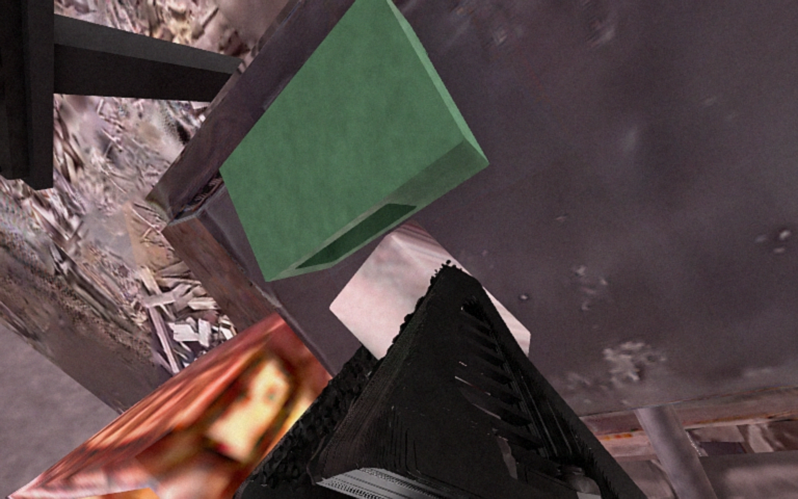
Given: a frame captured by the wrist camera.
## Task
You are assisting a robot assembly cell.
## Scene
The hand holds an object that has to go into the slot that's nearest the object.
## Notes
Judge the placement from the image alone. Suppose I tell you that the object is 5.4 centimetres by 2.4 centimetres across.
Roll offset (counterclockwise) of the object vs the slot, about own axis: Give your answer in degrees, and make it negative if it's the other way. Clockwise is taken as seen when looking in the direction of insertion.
+11
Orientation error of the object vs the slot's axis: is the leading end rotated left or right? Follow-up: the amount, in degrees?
19 deg left
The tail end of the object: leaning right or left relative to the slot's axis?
right
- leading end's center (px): [367, 264]
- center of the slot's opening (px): [355, 238]
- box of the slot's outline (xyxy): [293, 202, 418, 269]
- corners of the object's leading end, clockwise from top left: [385, 234], [413, 216], [356, 284], [326, 308]
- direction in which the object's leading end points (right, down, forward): [-0.71, -0.70, 0.08]
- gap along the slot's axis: 13.6 mm
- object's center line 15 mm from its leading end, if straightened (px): [382, 295]
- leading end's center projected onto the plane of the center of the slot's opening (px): [355, 237]
